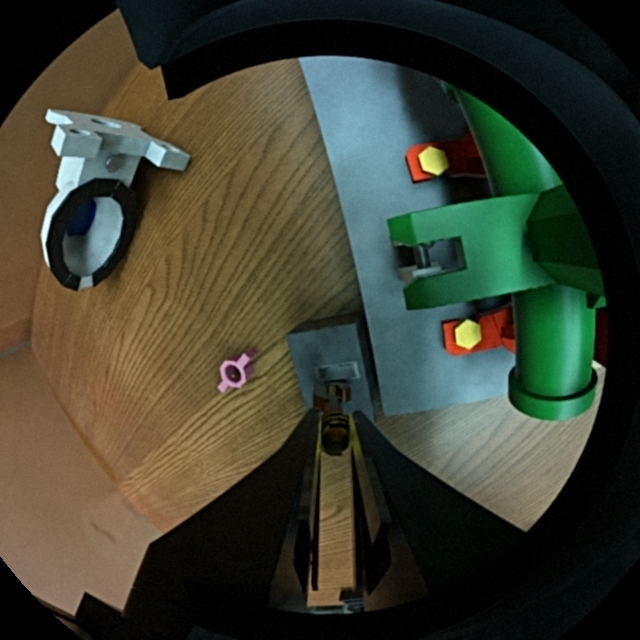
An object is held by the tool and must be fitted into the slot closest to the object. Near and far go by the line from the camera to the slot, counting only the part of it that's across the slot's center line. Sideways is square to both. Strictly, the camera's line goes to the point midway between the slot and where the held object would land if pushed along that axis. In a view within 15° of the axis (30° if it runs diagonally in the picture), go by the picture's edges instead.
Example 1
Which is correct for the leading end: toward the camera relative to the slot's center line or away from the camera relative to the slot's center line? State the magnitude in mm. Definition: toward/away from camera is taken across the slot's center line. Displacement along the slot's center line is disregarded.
9.8 mm away

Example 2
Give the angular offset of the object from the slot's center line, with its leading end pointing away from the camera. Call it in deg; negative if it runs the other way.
16

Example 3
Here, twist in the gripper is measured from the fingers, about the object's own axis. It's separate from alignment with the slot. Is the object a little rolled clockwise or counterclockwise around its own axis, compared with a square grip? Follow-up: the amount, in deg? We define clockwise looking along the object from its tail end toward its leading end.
0°

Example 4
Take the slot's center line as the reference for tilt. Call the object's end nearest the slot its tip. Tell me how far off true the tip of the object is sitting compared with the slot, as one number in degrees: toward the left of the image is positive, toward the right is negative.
7°

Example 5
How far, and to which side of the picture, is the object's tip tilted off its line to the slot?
7° to the left

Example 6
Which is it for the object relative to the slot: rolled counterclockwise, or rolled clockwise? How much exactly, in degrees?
11° clockwise

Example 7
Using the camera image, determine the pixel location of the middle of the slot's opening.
[336, 372]

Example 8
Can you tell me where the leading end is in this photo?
[332, 388]

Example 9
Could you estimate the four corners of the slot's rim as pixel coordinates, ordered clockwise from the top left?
[317, 368], [353, 363], [356, 377], [321, 381]

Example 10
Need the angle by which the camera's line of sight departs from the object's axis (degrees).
16

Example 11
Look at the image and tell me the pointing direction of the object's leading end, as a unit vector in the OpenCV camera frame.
[0.03, -0.03, 1.00]

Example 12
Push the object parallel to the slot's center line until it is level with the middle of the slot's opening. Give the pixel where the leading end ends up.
[333, 386]

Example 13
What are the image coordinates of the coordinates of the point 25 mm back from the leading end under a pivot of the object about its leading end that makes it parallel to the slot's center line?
[322, 410]

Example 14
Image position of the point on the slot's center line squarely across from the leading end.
[335, 374]
